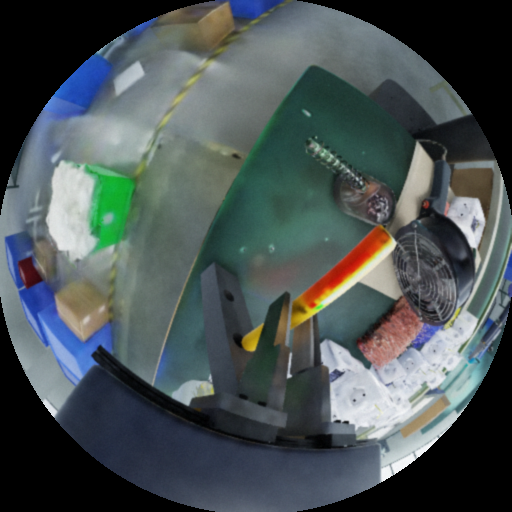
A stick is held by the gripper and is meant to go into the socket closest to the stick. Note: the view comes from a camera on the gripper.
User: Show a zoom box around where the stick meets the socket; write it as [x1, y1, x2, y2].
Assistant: [180, 290, 280, 390]
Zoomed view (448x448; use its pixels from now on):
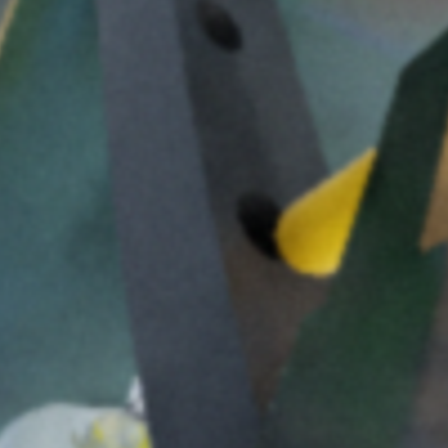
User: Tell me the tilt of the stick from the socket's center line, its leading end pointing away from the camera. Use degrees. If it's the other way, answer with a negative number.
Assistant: 20
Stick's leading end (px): (306, 241)
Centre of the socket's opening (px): (266, 225)
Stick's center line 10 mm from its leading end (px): (332, 226)
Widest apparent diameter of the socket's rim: 81 px
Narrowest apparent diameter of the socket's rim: 43 px
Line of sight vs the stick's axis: 39°
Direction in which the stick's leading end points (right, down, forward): [-0.56, 0.65, 0.51]
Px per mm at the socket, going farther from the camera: 2.4
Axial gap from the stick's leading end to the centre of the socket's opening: 6.2 mm
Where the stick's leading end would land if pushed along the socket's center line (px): (285, 253)
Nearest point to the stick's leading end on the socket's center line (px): (286, 212)
